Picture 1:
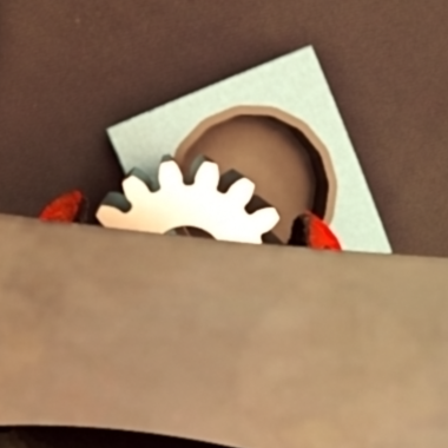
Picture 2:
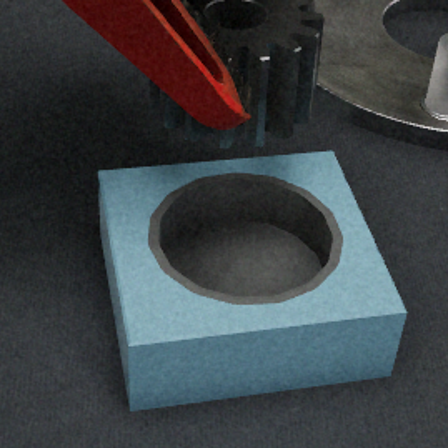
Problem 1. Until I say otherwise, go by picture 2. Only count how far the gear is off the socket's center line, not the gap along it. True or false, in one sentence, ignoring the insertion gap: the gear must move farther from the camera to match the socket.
False, it must not move farther from the camera.

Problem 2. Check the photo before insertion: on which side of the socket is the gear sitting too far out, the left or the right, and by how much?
The left, 6 mm
